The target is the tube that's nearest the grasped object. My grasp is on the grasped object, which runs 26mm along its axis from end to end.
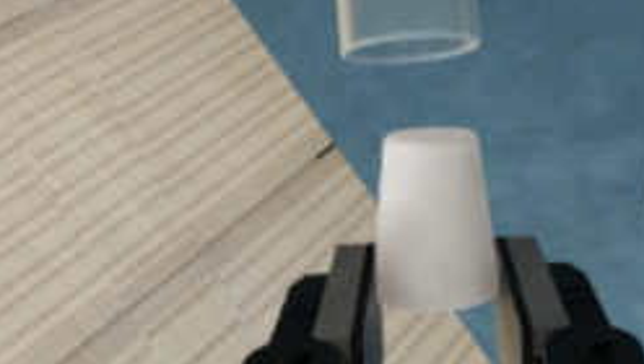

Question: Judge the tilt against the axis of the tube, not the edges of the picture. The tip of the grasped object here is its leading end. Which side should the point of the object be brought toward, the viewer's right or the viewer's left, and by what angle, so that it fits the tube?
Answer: The viewer's left, 3°

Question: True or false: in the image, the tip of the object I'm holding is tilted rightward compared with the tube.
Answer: True

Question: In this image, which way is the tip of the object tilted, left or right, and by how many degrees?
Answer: Right, 3 degrees

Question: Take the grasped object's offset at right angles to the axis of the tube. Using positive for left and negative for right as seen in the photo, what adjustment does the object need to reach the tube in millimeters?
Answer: +1.9 mm

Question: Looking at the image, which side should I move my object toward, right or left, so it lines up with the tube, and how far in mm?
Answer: Left, 1.9 mm

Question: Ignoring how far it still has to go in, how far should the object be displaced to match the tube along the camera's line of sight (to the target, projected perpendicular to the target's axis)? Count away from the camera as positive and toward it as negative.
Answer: -12.3 mm

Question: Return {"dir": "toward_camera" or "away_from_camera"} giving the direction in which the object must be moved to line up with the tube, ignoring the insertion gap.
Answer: {"dir": "toward_camera"}

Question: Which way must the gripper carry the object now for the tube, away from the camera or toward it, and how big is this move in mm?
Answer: Toward the camera, 12.3 mm.

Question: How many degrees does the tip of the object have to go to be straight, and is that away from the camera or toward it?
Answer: 13°, away from the camera

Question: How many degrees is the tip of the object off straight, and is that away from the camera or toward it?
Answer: 13°, toward the camera
